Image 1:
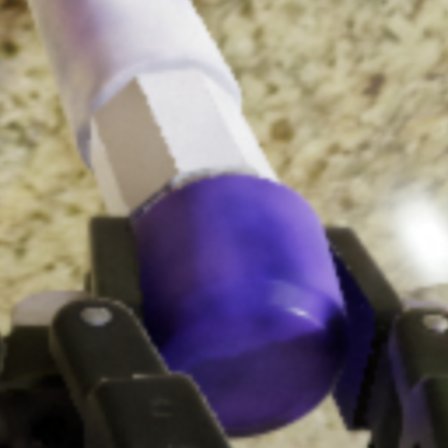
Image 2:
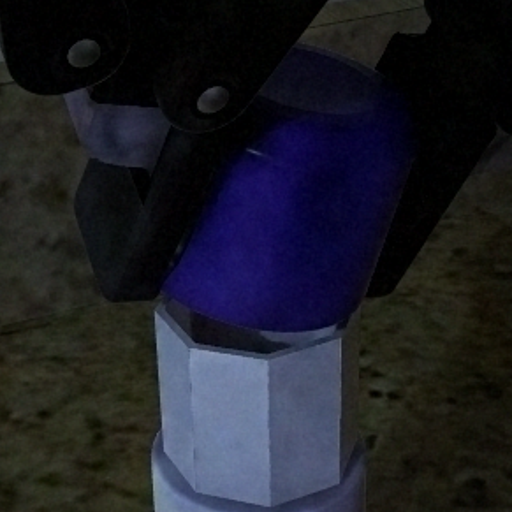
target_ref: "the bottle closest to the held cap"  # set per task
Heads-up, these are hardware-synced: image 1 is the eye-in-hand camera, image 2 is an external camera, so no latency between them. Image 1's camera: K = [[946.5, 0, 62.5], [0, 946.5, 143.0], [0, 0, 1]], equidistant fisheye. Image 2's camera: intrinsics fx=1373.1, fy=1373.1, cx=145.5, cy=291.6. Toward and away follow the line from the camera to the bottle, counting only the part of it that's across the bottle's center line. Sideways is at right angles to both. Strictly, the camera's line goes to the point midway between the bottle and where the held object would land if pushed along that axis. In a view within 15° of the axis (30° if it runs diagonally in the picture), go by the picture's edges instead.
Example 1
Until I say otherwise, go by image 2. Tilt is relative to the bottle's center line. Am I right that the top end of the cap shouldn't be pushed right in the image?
Yes
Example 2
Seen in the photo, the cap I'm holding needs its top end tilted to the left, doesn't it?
Yes
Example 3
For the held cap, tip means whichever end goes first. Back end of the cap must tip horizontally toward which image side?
Left
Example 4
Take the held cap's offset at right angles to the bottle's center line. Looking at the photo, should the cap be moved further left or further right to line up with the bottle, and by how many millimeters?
Further right, 2 mm
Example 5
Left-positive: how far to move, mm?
-2 mm
